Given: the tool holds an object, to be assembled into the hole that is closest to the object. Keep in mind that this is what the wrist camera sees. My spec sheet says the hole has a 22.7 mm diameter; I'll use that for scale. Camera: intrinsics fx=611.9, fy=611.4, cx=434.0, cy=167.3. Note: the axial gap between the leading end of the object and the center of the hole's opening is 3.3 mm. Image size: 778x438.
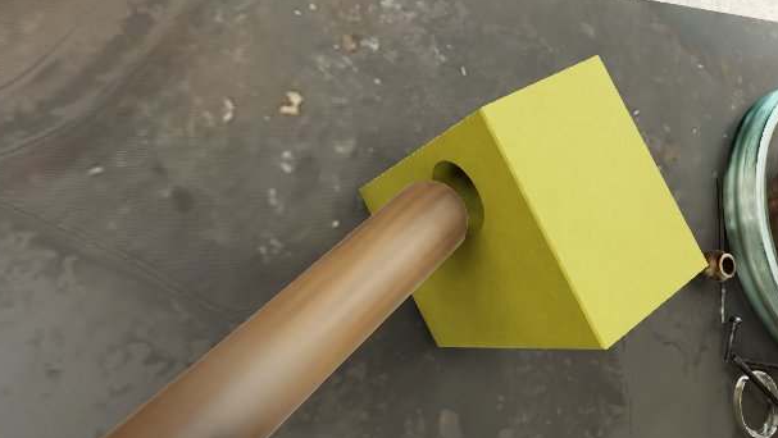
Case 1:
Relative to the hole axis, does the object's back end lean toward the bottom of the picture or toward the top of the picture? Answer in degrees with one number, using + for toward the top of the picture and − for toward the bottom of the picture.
-11
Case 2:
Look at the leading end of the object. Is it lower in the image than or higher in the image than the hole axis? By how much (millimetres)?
Lower, 0.2 mm
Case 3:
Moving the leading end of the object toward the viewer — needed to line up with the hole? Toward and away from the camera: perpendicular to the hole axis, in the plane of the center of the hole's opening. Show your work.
Leading end at [443, 206], hole at [456, 197]
Gap along the axis ≈ 3.3 mm
Pushed straight in, it lands at [452, 201]
Its miss has a component of 5.9 px away from the viewer
Scale that way ≈ 1.76 px/mm
Offset = 5.9 / 1.76 = 3.4 mm
Answer: Yes
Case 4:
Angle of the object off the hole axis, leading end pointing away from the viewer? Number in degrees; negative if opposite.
11
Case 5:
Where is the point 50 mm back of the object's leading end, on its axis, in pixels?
[319, 319]
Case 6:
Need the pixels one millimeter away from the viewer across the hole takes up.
1.8
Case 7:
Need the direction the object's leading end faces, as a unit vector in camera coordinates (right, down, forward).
[0.58, -0.48, 0.66]
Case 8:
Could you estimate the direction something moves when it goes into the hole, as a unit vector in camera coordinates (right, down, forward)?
[0.78, -0.38, 0.50]
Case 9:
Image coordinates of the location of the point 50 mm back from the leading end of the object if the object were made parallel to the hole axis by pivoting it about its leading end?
[284, 291]
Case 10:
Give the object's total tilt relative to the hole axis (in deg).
16 degrees
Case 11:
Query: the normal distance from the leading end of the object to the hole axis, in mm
3.3 mm
